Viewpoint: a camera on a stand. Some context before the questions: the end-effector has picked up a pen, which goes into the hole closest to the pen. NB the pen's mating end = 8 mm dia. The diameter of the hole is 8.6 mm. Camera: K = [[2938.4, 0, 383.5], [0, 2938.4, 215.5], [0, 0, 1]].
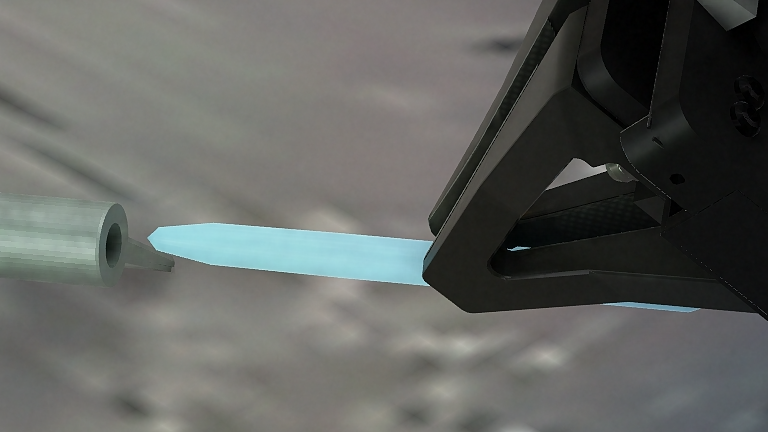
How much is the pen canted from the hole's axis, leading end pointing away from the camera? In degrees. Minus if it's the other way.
-5.1
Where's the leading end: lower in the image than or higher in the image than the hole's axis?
higher
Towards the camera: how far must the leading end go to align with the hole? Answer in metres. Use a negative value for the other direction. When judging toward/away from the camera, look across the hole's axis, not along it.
0.0039
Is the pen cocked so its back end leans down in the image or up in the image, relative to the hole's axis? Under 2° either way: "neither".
neither
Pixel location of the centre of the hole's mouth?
(113, 245)
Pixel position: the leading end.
(147, 237)
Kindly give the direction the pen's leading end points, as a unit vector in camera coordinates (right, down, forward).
[-0.98, -0.09, 0.17]
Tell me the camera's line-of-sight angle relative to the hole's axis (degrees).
70.0°
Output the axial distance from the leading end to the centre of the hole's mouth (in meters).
0.0053 m
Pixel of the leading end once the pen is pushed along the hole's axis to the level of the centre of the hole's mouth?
(121, 235)
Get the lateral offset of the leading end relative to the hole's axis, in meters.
0.0044 m
